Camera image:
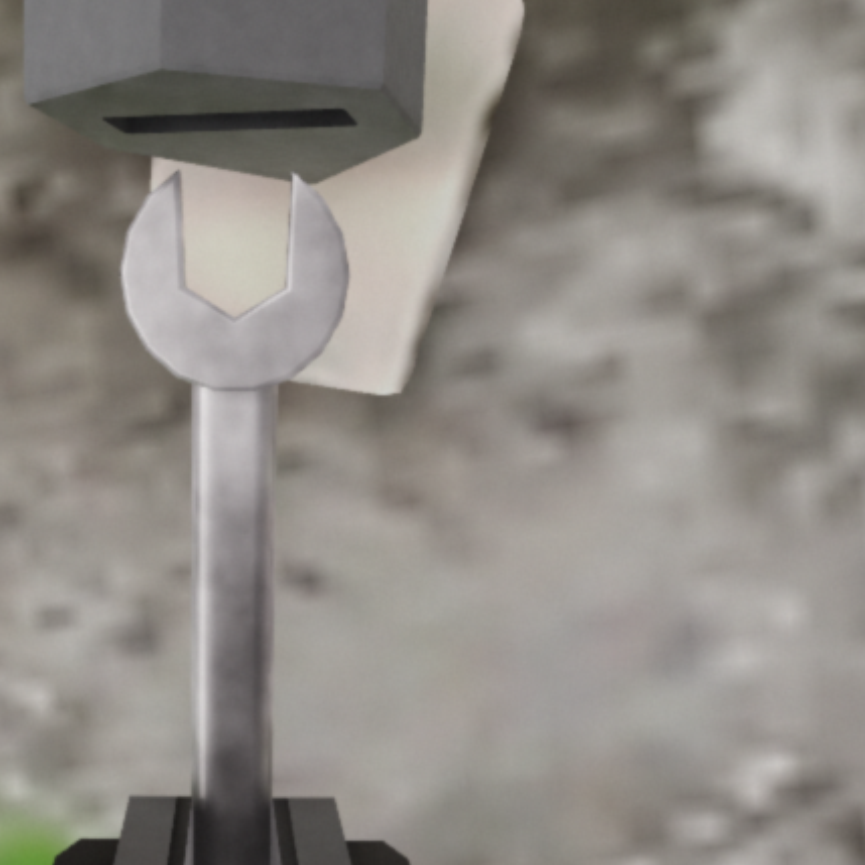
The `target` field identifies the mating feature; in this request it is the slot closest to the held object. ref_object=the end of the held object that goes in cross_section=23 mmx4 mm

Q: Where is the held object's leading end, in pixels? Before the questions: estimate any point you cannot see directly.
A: (236,171)

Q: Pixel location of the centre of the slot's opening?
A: (229,121)

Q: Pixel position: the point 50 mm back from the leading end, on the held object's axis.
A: (232,667)

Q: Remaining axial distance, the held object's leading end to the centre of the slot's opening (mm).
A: 7.7 mm

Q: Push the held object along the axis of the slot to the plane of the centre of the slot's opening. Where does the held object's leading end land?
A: (237,89)

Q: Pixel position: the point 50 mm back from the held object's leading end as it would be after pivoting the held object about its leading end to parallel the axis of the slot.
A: (225,670)

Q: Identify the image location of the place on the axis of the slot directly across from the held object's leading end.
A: (228,196)

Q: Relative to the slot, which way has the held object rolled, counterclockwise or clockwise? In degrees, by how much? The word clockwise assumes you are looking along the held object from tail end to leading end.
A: clockwise, 15.8 deg

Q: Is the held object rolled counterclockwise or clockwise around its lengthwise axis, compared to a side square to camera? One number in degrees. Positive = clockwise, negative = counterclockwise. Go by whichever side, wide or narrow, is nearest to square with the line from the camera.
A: -1.4

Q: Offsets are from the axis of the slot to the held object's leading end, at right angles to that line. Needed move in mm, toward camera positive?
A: -13.9 mm

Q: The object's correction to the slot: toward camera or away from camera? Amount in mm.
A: Away from camera, 13.9 mm.

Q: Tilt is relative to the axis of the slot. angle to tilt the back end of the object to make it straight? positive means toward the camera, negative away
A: +1.8°

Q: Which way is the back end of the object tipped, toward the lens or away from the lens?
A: Away from the lens
